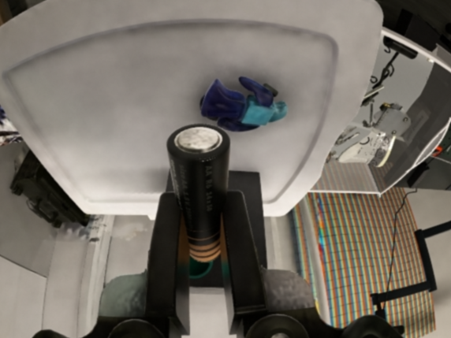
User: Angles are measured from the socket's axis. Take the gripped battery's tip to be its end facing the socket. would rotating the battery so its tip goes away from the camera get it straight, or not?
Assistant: yes

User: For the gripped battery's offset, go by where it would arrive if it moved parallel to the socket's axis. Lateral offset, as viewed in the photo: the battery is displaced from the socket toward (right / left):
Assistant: Right

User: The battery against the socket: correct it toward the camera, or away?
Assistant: away

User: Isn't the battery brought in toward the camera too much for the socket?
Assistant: Yes

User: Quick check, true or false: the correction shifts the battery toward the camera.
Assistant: False
